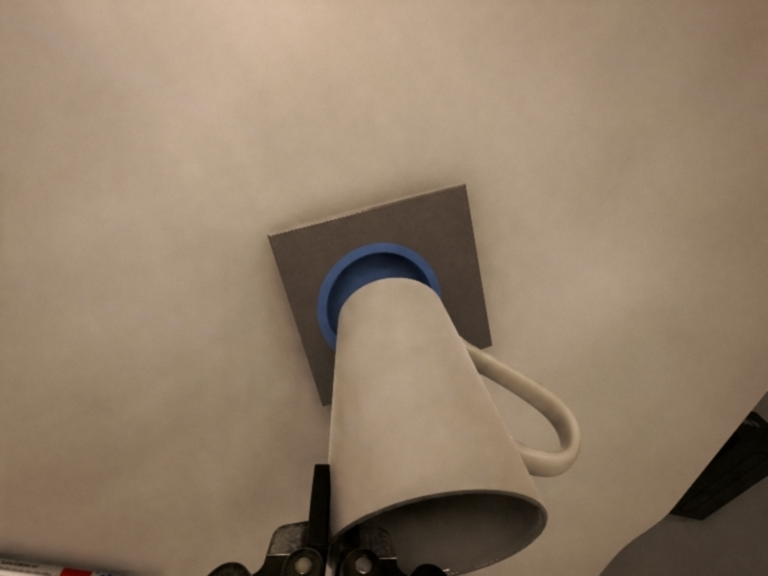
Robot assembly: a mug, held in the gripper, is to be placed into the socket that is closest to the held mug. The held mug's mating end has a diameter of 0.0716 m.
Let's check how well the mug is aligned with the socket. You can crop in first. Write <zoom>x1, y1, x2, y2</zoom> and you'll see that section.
<zoom>200, 156, 620, 576</zoom>
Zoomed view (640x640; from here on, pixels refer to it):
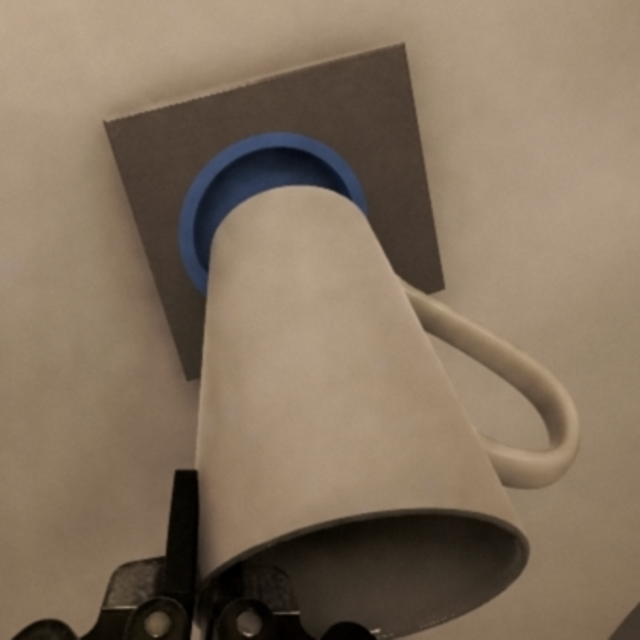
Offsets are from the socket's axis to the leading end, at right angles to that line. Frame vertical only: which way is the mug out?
Toward the bottom
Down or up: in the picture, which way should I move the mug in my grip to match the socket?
up
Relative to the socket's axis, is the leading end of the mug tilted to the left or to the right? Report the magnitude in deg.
7 deg right
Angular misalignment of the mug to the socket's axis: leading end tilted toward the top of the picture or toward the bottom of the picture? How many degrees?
24 deg up
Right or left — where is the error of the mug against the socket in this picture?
Right
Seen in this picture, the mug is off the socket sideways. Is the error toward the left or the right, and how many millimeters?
Toward the right, 3 mm
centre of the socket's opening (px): [277, 230]
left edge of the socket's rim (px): [193, 236]
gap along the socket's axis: 15 mm
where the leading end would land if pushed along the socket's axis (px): [282, 241]
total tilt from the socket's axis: 25 deg
